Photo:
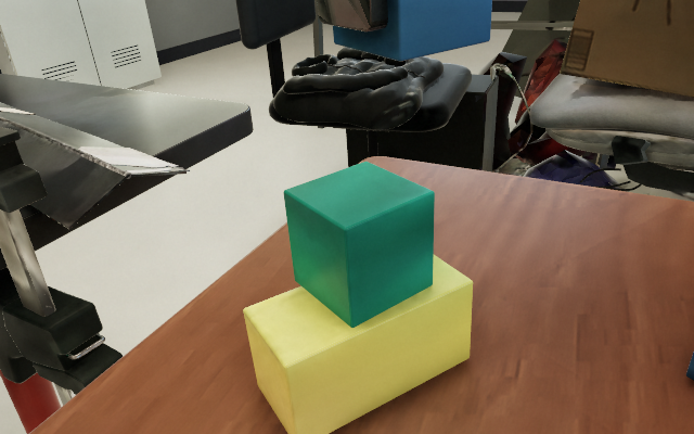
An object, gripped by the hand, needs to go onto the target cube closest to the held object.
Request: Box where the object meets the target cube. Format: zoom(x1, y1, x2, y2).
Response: zoom(190, 0, 590, 400)
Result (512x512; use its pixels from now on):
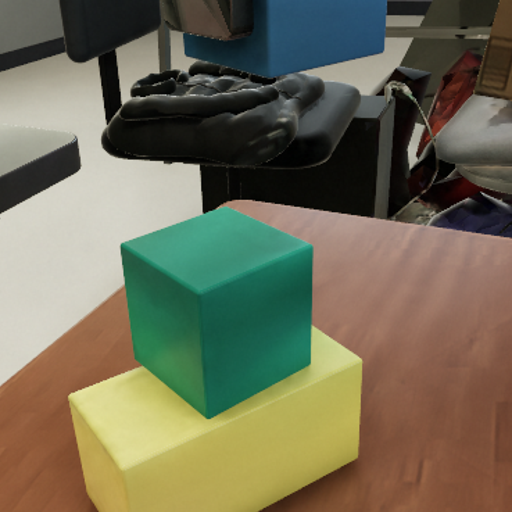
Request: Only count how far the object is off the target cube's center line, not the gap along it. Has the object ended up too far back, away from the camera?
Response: Yes
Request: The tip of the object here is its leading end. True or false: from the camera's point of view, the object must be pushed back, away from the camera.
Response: False
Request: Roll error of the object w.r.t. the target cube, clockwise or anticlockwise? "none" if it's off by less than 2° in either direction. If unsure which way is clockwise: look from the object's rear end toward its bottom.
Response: Clockwise
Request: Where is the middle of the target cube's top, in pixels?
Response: x=214, y=243
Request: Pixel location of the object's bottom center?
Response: x=281, y=55
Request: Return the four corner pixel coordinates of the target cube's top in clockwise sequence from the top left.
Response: x=117, y=242, x=226, y=204, x=315, y=244, x=198, y=293
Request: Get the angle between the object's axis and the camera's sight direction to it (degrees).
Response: 78°
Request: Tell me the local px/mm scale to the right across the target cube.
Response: 4.9
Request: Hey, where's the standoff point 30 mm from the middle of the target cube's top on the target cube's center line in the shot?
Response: x=206, y=97
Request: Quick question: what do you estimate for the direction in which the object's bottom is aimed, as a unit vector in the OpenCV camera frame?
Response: [0.07, 0.87, 0.49]
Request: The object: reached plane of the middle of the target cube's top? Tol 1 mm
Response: No
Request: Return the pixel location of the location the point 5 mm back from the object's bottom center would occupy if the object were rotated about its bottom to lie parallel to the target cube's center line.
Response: x=281, y=29
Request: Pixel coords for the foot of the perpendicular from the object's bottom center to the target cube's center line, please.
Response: x=205, y=80
